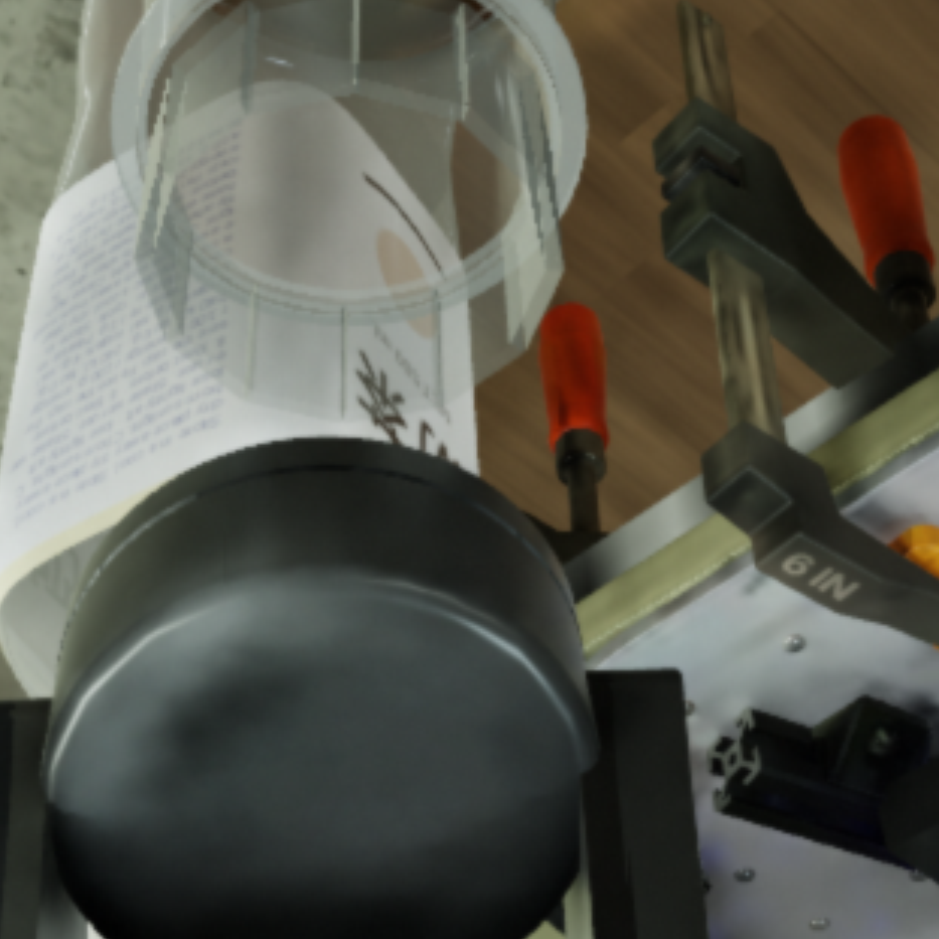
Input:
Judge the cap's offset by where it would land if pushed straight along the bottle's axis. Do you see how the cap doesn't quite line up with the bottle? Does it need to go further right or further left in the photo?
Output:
It needs to go further right.
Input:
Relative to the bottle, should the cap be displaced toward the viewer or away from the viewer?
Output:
Toward the viewer
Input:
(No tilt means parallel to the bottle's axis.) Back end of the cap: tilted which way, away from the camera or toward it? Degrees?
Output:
Toward the camera, 16°
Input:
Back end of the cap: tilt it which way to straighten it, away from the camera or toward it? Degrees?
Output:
Away from the camera, 16°
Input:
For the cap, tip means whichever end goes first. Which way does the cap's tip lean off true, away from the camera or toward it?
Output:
Away
